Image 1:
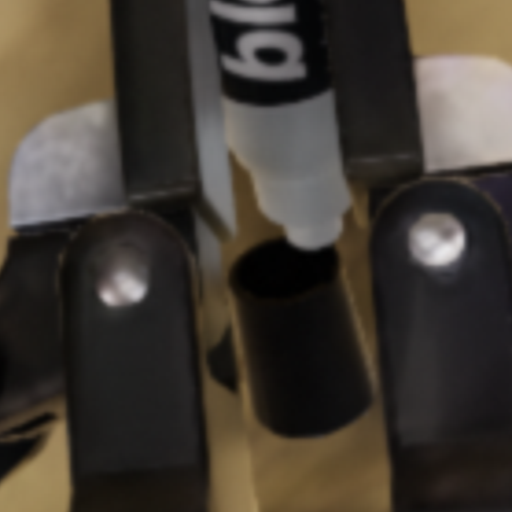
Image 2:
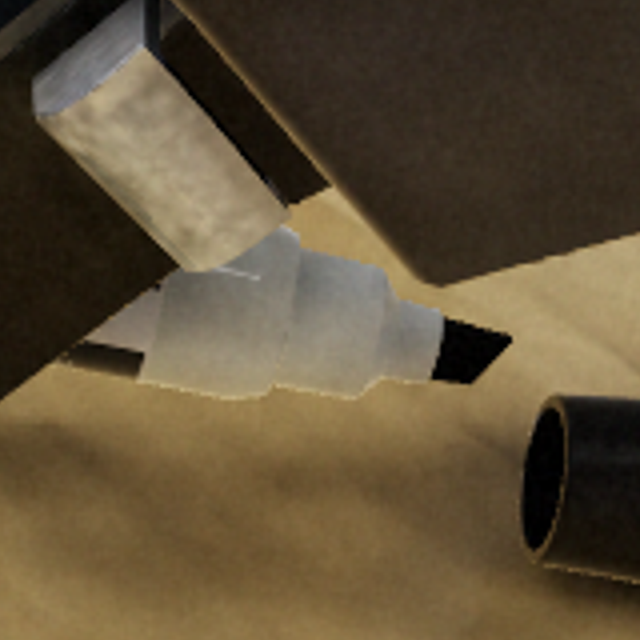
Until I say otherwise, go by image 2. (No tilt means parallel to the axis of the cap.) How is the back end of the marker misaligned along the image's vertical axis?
Tilted up
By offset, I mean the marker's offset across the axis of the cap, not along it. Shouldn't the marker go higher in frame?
No
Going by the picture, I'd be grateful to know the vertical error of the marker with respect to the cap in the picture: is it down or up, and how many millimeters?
Up, 10.7 mm
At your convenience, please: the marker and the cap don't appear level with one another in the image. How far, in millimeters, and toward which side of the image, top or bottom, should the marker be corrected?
Toward the bottom, 10.7 mm
